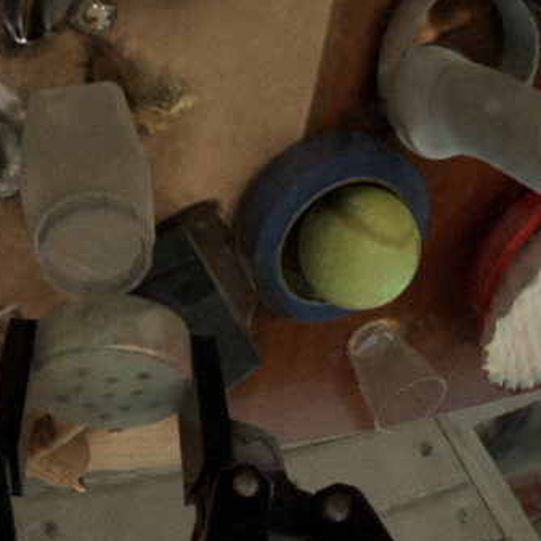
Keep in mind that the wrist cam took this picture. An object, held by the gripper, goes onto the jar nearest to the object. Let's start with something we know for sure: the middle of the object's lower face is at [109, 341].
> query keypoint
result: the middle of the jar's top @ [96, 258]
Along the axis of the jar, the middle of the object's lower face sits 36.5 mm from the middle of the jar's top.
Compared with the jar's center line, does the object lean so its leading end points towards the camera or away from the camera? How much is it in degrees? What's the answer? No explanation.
9° towards
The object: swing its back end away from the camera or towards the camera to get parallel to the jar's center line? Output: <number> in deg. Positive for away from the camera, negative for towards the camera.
-9
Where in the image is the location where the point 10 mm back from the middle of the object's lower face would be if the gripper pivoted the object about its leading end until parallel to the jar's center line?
[114, 369]
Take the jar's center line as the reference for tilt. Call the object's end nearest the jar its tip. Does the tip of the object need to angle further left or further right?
Further left
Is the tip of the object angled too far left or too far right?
Too far right
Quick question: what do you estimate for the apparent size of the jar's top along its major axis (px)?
114
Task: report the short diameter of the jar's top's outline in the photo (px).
93
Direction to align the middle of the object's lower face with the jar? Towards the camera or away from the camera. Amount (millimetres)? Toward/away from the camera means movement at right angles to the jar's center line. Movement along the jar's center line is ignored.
0.1 mm away
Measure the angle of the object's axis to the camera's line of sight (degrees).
54
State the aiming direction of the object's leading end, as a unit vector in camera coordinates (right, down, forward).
[-0.05, -0.68, 0.73]
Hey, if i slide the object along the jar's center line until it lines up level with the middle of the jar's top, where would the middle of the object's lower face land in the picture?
[96, 258]
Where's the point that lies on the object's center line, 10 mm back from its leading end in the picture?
[109, 374]
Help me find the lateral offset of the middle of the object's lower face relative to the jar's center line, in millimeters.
0.2
